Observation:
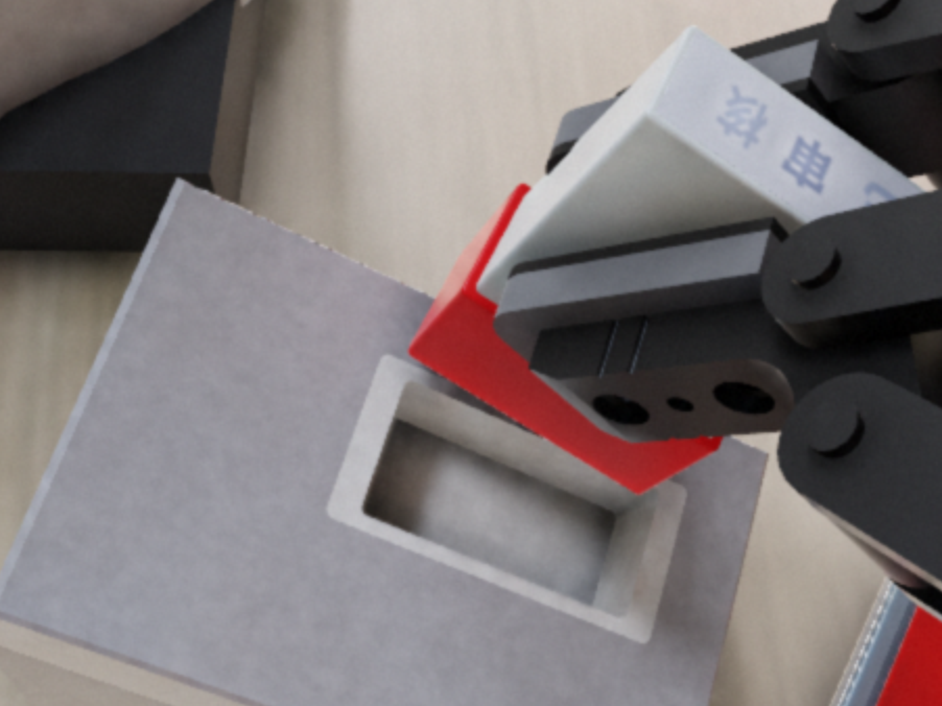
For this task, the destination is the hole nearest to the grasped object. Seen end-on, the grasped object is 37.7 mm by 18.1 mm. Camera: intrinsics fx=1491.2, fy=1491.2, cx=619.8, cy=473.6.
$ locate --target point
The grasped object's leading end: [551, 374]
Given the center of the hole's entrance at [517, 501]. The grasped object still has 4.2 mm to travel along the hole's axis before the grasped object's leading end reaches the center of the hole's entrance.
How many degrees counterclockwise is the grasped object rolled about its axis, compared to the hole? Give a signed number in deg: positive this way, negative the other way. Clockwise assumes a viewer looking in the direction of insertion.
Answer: -9
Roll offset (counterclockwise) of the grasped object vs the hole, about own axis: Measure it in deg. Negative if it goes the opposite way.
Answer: -9
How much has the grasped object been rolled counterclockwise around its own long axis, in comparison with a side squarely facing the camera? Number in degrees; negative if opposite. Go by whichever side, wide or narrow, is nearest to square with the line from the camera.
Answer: +21
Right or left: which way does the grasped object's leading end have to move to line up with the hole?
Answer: Left
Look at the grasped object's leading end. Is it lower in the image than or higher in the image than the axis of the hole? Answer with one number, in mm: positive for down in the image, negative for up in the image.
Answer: -17.3
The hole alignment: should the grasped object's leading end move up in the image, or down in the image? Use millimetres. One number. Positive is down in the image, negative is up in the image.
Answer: +17.3
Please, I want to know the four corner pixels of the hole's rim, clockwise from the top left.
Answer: [406, 377], [660, 490], [625, 621], [359, 512]
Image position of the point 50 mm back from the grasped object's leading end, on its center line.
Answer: [730, 223]
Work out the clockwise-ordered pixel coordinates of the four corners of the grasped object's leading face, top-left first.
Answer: [462, 250], [686, 393], [640, 497], [404, 353]
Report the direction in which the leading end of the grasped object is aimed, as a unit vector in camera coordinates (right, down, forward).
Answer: [-0.43, 0.27, 0.86]
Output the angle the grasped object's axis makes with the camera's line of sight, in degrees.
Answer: 30 deg
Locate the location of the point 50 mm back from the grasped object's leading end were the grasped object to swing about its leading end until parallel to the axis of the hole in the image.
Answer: [735, 228]
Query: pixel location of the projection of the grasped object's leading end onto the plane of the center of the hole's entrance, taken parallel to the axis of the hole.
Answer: [539, 383]
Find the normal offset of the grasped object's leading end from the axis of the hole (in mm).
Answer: 17.6 mm
